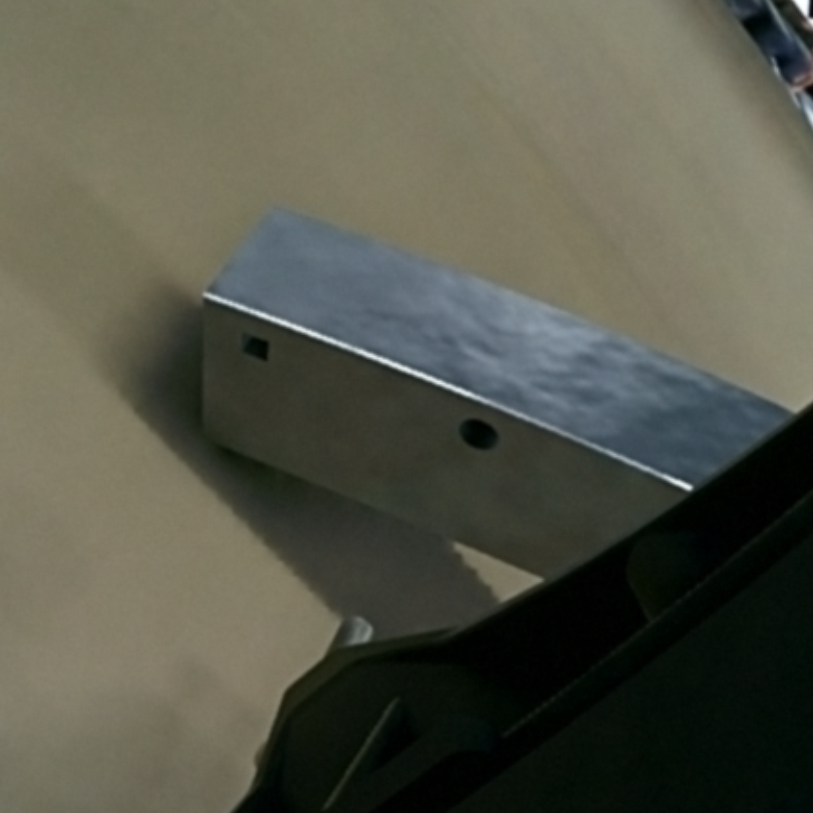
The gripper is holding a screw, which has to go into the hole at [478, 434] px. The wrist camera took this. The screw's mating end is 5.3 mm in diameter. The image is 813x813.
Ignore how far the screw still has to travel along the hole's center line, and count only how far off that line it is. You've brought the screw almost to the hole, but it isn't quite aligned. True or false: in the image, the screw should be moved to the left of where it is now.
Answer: False
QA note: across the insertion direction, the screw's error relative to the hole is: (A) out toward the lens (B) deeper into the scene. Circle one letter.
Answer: B
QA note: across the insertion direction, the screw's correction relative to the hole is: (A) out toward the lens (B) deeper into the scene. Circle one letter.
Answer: A
